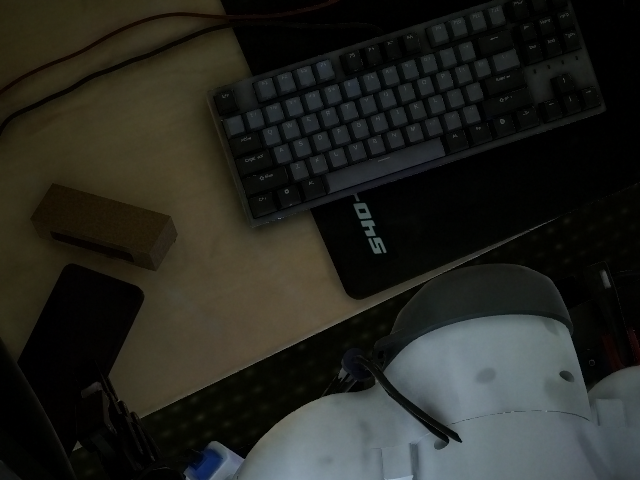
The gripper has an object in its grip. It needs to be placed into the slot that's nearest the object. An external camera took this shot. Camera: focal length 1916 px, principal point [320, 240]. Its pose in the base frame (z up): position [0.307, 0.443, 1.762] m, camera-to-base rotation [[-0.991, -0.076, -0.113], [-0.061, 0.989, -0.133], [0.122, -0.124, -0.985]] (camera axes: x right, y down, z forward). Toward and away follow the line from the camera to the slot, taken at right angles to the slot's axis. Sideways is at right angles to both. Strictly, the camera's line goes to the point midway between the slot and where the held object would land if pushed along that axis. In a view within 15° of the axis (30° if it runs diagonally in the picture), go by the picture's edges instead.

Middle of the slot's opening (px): [91, 246]
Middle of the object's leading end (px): [106, 275]
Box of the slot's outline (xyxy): [49, 232, 134, 261]
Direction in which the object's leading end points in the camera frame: [0.40, -0.89, 0.23]
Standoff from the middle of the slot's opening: 18.0 mm
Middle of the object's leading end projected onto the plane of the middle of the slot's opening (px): [116, 260]
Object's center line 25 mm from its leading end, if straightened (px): [93, 297]
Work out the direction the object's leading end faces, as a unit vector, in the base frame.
[-0.36, -0.93, -0.07]
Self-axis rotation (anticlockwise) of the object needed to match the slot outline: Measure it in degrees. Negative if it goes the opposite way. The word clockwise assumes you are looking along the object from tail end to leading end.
-1
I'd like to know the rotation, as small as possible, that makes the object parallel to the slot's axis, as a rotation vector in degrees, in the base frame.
[14, -5, -4]
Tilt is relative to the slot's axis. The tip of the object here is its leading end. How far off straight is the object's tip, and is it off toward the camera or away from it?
15°, toward the camera
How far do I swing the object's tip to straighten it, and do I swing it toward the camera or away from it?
15°, away from the camera
